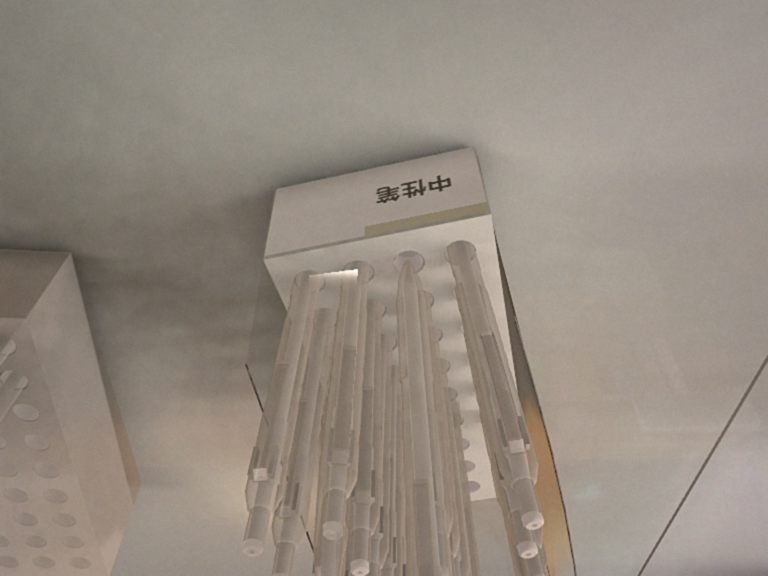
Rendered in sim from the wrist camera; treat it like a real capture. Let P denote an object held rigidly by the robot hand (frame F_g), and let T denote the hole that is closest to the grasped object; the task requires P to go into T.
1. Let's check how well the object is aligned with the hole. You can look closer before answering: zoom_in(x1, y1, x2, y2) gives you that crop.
zoom_in(360, 200, 490, 330)
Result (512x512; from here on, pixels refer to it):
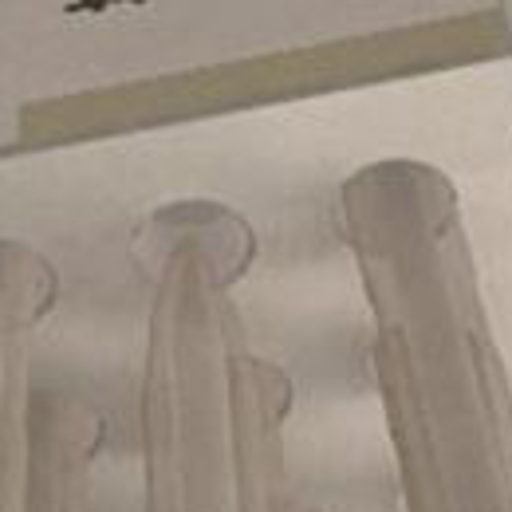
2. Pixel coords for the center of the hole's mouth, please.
x=192, y=248
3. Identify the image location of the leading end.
x=188, y=234
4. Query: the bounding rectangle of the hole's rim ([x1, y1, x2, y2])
[135, 203, 249, 291]
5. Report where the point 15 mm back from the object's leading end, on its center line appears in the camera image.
x=196, y=357
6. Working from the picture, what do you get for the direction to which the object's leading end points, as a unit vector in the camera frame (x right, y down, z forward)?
[-0.02, -0.68, 0.73]
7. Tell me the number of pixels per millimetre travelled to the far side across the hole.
9.2
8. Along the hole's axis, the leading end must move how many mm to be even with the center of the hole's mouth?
1.4 mm
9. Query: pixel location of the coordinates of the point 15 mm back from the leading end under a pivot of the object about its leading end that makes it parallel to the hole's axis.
x=198, y=355
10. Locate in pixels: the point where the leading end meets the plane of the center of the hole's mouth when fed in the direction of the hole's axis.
x=187, y=223
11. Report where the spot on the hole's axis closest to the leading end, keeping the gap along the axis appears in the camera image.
x=193, y=258
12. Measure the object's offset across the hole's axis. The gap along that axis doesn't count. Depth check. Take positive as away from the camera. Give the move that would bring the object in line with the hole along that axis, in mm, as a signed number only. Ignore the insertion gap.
+2.7
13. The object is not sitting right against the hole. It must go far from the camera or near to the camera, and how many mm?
Far from the camera, by 2.7 mm.
